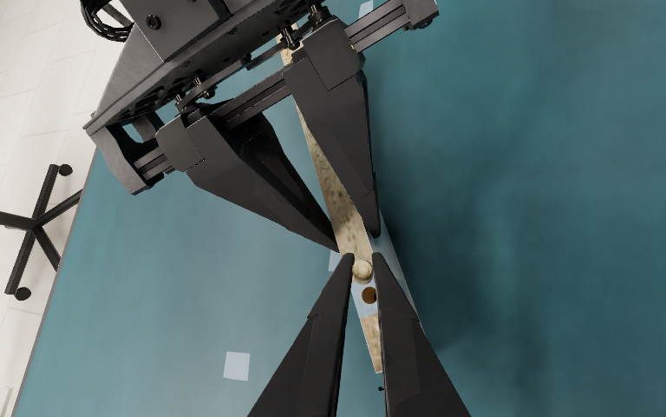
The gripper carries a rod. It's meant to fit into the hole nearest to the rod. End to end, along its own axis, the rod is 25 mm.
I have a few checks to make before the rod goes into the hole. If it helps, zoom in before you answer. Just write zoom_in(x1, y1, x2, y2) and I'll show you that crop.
zoom_in(300, 230, 400, 330)
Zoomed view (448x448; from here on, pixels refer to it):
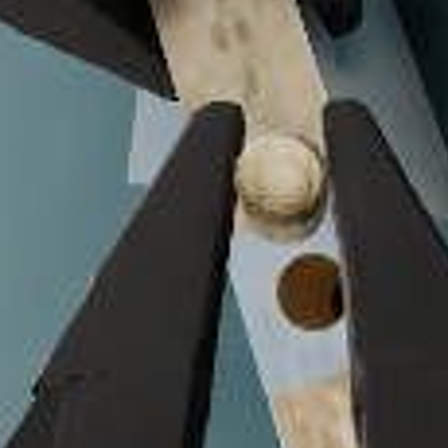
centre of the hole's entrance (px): (313, 292)
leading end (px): (284, 205)
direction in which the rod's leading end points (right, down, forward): [0.09, 0.27, 0.96]
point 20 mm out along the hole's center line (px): (243, 275)
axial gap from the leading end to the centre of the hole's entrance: 15.0 mm
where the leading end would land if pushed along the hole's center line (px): (333, 222)
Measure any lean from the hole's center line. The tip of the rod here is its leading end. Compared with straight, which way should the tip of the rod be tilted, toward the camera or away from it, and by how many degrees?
Toward the camera, 19°
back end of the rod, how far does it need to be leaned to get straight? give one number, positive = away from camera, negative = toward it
+19°
